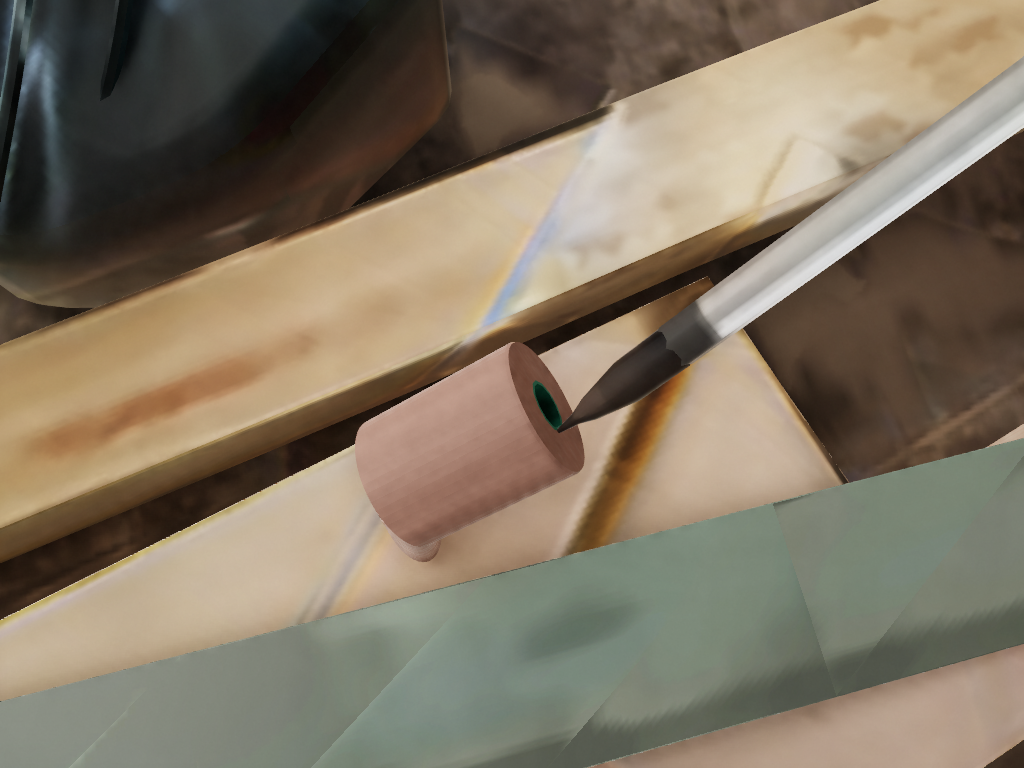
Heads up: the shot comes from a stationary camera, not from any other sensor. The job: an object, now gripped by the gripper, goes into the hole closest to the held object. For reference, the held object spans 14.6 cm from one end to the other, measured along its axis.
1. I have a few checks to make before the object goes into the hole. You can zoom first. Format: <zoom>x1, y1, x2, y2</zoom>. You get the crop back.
<zoom>510, 290, 760, 540</zoom>
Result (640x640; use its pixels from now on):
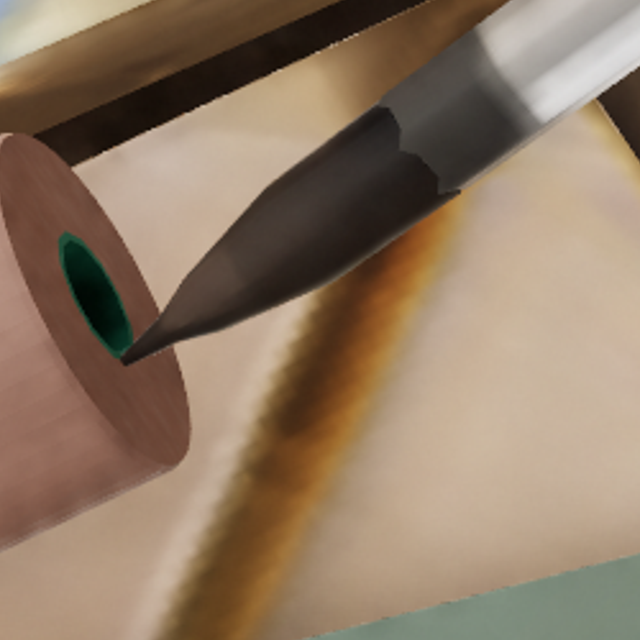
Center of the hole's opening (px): (96, 296)
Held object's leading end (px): (123, 362)
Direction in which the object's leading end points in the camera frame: [-0.74, 0.57, 0.37]
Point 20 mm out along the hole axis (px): (348, 167)
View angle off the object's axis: 69°
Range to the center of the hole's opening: 16.3 cm
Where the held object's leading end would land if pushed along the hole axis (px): (97, 375)

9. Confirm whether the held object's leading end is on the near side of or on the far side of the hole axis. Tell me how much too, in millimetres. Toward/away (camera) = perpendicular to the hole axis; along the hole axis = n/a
8.0 mm to the near side

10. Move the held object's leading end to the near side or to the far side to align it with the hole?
Far side

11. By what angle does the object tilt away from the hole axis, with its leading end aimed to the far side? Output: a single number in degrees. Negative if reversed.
4

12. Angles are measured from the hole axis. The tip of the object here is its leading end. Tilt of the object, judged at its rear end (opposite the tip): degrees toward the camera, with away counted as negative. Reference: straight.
4°

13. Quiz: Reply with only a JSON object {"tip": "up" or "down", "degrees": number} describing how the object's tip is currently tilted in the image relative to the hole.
{"tip": "down", "degrees": 9}
